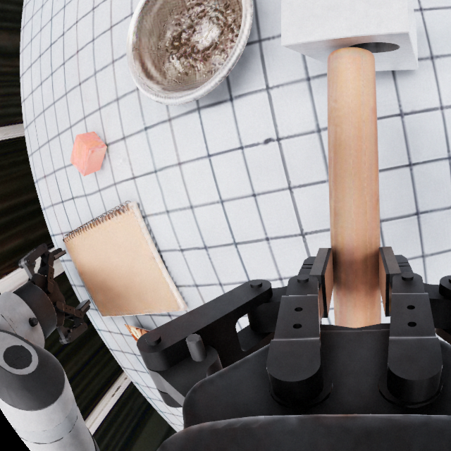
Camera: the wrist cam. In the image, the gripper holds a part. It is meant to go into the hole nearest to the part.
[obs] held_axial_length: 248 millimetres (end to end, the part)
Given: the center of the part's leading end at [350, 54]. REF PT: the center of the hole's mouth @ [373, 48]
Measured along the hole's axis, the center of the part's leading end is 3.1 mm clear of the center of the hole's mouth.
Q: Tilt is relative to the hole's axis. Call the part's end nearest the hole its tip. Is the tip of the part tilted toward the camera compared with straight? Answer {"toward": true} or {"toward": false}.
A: {"toward": false}
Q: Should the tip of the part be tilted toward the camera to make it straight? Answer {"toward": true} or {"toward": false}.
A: {"toward": true}
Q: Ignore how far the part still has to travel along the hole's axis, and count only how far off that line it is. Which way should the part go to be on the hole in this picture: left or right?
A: right
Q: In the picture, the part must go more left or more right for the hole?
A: More right
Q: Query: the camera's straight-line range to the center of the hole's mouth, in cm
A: 17.3 cm
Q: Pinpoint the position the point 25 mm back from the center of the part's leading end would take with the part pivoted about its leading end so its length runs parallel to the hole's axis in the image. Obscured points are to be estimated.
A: [352, 96]
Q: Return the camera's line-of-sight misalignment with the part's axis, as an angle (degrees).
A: 65
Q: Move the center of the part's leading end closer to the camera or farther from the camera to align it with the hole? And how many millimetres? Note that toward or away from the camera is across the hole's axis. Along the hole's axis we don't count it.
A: Unclear from this view: somewhere between 5.0 mm closer and 6.0 mm farther. A closer look or another angle would help.
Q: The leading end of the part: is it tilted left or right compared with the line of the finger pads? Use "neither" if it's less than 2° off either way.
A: neither
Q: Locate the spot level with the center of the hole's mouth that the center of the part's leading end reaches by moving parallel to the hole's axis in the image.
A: [350, 49]
